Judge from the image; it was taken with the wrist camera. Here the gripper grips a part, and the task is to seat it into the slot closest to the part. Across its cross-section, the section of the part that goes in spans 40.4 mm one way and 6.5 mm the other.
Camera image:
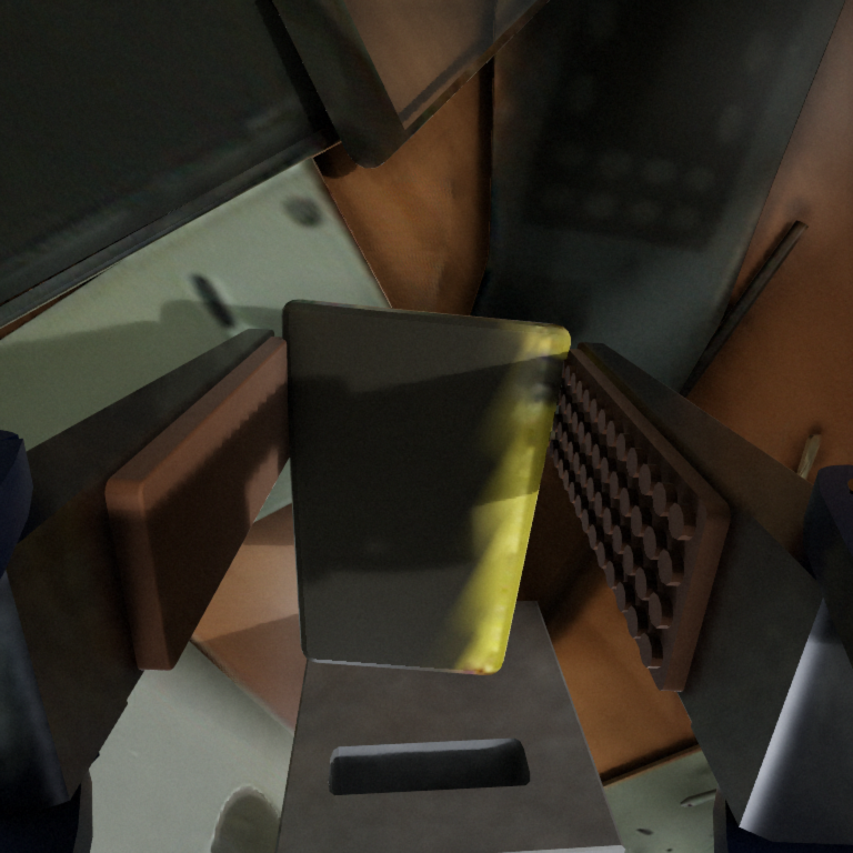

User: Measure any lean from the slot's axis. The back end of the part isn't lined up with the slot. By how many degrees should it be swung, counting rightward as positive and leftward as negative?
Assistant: -4°

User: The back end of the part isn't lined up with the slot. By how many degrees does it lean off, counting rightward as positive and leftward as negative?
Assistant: +4°

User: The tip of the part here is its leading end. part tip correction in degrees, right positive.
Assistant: 4

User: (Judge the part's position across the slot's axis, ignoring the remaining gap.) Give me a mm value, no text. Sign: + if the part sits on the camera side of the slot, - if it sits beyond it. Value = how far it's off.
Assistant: 7.7

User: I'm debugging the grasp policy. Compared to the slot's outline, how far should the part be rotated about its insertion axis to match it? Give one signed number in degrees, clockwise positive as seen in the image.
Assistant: -4°

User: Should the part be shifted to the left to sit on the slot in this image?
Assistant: No

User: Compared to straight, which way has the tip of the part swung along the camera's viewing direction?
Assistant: Toward the camera

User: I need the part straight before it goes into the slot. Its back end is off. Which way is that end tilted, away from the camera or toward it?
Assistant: Away from the camera.

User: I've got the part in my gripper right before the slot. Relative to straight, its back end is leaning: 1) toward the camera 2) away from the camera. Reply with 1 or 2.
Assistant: 2
